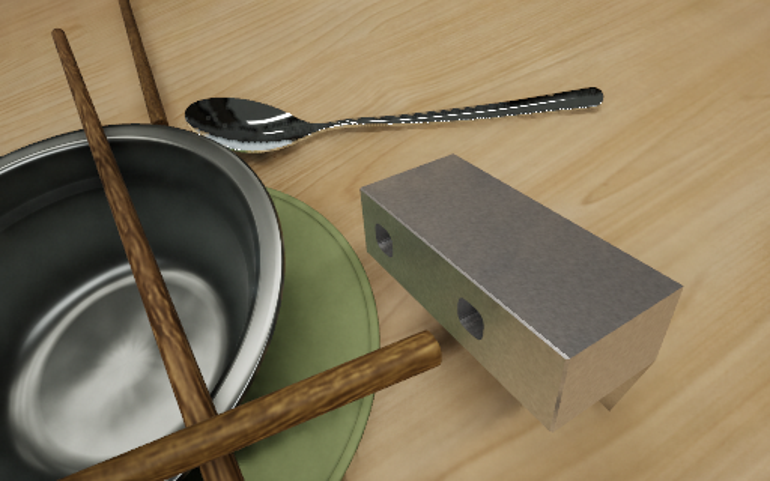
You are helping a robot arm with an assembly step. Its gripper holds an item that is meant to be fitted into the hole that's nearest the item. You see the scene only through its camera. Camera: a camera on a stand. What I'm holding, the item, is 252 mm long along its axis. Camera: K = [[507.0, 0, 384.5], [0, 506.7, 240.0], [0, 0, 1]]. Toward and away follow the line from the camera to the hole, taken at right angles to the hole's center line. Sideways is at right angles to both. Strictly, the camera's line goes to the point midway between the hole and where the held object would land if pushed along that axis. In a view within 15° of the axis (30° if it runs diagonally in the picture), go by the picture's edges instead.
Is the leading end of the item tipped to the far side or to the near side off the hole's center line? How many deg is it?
4° to the near side
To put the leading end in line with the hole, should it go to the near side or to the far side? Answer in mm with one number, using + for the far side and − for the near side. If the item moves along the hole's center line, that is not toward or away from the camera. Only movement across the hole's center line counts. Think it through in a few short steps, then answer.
Leading end at [435, 346], hole at [470, 319]
Gap along the axis ≈ 11.8 mm
Pushed straight in, it lands at [476, 323]
Its miss has a component of 3.3 px to the near side
Scale that way ≈ 2.04 px/mm
Offset = 3.3 / 2.04 = 1.6 mm
=> 1.6
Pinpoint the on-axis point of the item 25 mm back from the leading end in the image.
[327, 390]
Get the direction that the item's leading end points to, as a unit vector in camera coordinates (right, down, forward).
[0.91, -0.30, 0.30]
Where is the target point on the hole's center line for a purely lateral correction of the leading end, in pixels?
[428, 341]
